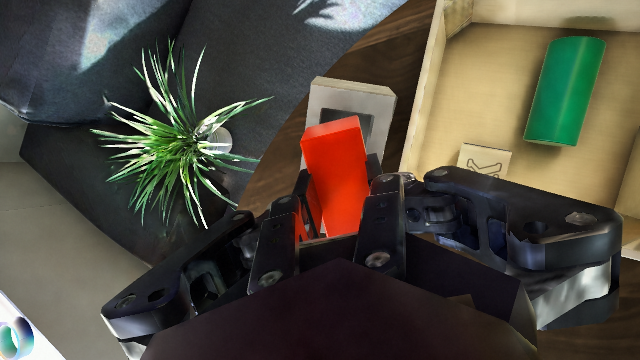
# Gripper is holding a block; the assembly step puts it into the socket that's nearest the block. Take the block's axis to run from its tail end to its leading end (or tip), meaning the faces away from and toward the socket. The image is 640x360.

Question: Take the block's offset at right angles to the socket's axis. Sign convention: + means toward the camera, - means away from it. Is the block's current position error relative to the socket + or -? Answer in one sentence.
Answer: The error is -.

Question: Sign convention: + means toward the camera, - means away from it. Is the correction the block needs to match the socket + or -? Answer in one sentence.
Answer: The correction is +.

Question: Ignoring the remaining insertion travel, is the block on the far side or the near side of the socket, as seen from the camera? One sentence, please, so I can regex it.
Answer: It is on the far side.

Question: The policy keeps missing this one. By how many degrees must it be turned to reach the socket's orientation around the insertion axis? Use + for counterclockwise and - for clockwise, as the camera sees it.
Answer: -23°

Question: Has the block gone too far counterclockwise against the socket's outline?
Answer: Yes

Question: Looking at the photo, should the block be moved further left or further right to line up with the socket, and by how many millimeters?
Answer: Further left, 3 mm

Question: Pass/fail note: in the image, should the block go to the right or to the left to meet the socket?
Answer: To the left

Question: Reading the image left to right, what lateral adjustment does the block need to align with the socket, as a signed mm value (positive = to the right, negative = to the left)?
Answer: -3 mm
